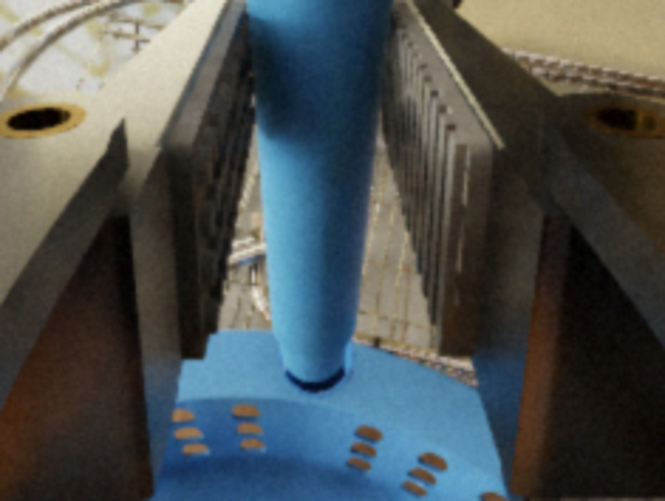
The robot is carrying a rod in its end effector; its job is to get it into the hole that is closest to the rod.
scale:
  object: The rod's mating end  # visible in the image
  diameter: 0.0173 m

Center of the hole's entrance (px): [316, 355]
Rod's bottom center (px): [313, 350]
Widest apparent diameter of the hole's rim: 72 px
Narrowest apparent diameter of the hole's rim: 67 px
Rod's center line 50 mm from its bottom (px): [315, 247]
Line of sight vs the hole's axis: 14.2°
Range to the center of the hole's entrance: 21.4 cm
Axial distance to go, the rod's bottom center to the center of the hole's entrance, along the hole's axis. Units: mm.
Can't tell exactly from nearly end-on: probably 10 to 32 mm. A side view would help.
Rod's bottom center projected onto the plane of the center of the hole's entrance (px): [313, 365]
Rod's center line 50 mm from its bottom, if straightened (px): [314, 284]
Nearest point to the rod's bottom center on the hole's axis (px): [316, 339]
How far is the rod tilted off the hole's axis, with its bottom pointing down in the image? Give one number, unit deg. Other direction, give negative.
9.4
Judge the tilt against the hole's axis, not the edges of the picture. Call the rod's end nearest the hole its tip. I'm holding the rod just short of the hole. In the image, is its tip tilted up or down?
Down
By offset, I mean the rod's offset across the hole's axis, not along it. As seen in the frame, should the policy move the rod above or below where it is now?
Above
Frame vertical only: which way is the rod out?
Toward the bottom
